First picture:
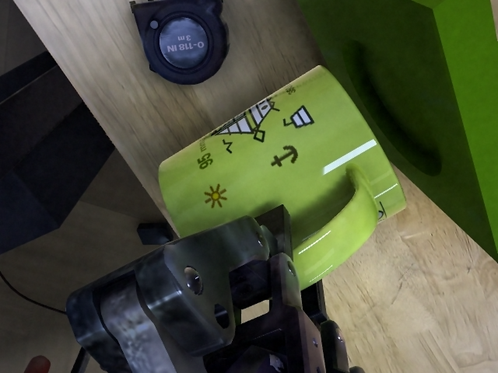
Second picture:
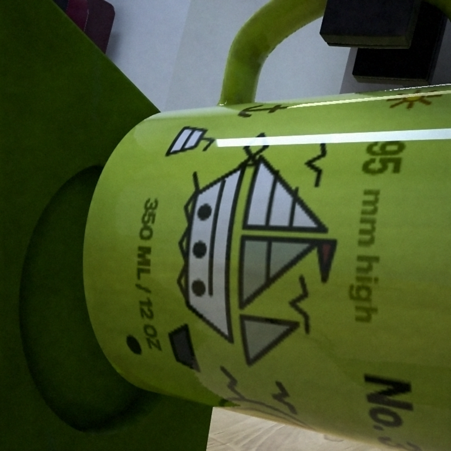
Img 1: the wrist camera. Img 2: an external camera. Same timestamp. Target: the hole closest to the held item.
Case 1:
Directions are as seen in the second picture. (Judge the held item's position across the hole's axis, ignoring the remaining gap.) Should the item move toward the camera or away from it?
away
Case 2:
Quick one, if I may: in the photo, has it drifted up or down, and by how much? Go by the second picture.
Up, 13.8 mm
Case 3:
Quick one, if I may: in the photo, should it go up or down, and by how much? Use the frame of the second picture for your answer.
Down, 13.8 mm
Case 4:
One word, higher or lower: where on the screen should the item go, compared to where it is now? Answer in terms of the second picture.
lower
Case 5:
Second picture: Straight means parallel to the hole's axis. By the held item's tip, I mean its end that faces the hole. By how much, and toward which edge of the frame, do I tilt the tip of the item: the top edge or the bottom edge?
4.6° toward the bottom edge
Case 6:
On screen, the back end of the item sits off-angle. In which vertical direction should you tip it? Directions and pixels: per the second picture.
Up
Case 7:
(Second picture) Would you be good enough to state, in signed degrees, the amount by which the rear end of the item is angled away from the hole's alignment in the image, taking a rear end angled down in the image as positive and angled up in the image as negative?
+4.6°
